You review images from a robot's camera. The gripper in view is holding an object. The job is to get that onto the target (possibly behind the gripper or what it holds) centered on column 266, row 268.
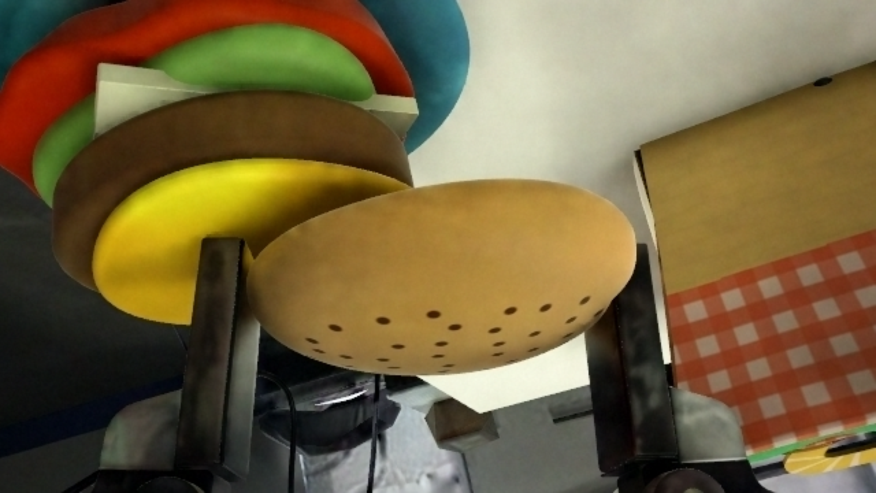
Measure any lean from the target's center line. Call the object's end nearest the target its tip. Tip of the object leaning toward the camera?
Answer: Yes
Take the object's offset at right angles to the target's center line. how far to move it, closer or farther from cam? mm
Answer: farther, 10 mm
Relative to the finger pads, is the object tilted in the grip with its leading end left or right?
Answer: left
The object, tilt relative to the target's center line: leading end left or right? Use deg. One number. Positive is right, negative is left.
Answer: +6
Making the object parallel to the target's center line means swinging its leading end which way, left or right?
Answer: left
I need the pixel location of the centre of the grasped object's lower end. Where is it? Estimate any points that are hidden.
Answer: x=436, y=246
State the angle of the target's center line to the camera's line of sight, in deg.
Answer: 68 deg
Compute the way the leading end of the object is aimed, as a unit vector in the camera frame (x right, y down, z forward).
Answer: [-0.12, -0.93, 0.35]
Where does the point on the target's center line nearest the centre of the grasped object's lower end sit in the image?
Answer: x=270, y=297
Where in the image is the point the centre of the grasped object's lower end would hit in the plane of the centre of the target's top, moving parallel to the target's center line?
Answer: x=429, y=217
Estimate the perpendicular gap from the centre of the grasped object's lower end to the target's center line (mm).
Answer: 33 mm
